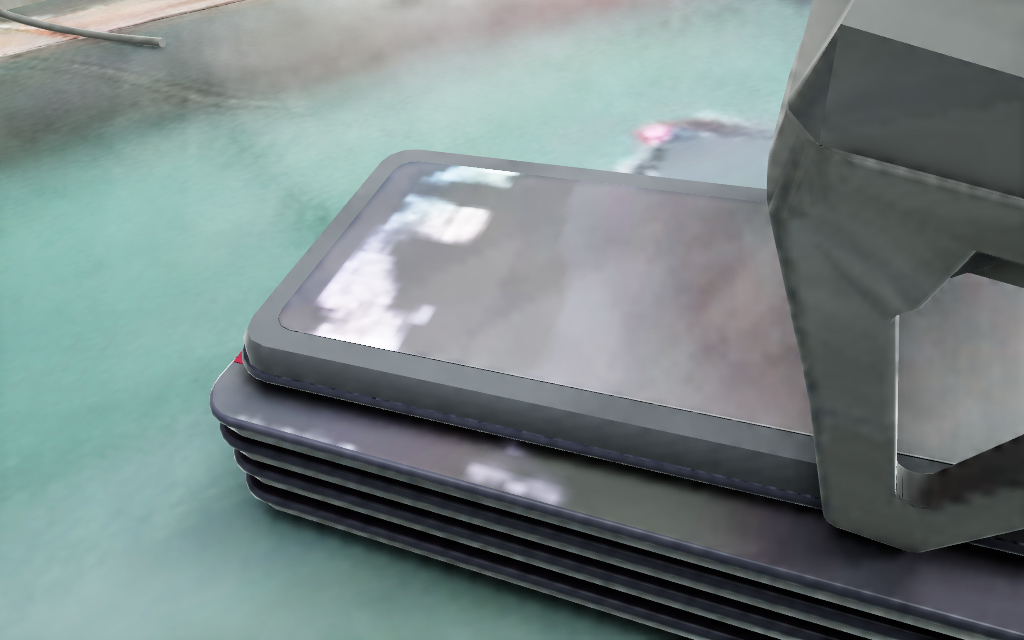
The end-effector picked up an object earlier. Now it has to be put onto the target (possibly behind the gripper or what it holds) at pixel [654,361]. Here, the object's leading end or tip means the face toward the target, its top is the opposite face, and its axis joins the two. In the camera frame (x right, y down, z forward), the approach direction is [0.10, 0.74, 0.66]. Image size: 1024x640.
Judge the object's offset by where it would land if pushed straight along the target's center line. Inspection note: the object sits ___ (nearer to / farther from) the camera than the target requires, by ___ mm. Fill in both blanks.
Farther from, 9.5 mm

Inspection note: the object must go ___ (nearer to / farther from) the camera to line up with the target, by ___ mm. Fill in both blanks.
Nearer to, 9.5 mm

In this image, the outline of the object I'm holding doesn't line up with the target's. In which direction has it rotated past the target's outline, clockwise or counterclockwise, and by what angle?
Counterclockwise, 1.6°.

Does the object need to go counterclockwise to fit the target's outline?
No

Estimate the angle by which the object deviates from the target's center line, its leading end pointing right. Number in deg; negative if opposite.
-0.1

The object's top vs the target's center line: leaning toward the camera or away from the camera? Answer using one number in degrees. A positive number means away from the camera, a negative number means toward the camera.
-1.4

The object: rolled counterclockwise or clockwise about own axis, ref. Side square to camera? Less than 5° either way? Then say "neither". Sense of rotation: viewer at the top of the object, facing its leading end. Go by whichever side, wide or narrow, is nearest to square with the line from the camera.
clockwise

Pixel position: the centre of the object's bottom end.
(686, 318)

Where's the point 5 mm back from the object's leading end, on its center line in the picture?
(687, 299)

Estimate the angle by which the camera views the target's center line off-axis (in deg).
45.1

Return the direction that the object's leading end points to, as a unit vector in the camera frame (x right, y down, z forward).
[0.10, 0.73, 0.68]

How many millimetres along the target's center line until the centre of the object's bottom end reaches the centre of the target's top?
2.7 mm

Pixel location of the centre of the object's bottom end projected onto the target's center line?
(654, 351)

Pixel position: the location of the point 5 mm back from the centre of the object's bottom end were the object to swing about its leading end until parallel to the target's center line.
(687, 299)
